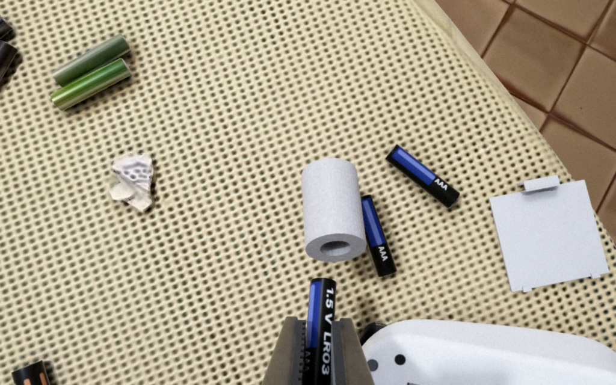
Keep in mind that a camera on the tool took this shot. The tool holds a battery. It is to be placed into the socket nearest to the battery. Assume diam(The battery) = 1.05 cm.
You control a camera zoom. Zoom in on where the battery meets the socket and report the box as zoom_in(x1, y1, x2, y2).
zoom_in(240, 175, 450, 385)
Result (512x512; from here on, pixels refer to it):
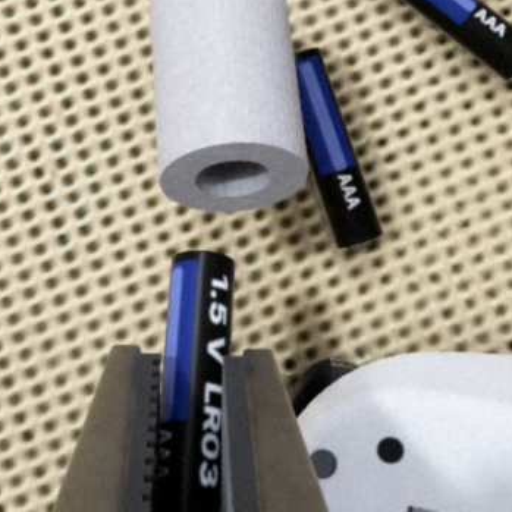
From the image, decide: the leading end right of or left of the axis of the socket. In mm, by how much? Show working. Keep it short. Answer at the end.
Leading end at [203, 258], socket at [233, 179]
Gap along the axis ≈ 10.4 mm
Pushed straight in, it lands at [199, 201]
Its miss has a component of 35.5 px left
Scale that way ≈ 5.98 px/mm
Offset = 35.5 / 5.98 = 5.9 mm
So: 5.9 mm left
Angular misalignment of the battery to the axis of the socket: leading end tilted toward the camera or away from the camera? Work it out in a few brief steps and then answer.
If it were straight, the battery would be seen about 66° from end-on
It's seen about 71° from end-on
Its back end leans 71 - 66 = 5° away from the camera, so its leading end points toward the camera
So: toward
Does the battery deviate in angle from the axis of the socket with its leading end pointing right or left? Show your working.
Leading end at [203, 258]
30 mm back along its center line: [191, 447]
If it were straight, that would be at [216, 444]
The difference has a component of 26.0 px left
At about 6.62 px/mm, that's 26.0 / 6.62 = 3.9 mm
Its back end leans asin(3.9 / 30) = 7° that way, so its leading end points right
So: right
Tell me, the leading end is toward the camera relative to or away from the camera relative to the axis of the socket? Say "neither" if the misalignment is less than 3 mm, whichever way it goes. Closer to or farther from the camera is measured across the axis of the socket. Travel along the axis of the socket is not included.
away
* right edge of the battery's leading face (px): [235, 260]
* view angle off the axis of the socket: 63 degrees
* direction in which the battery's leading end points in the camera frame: [0.08, -0.86, 0.50]
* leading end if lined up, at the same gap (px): [238, 237]
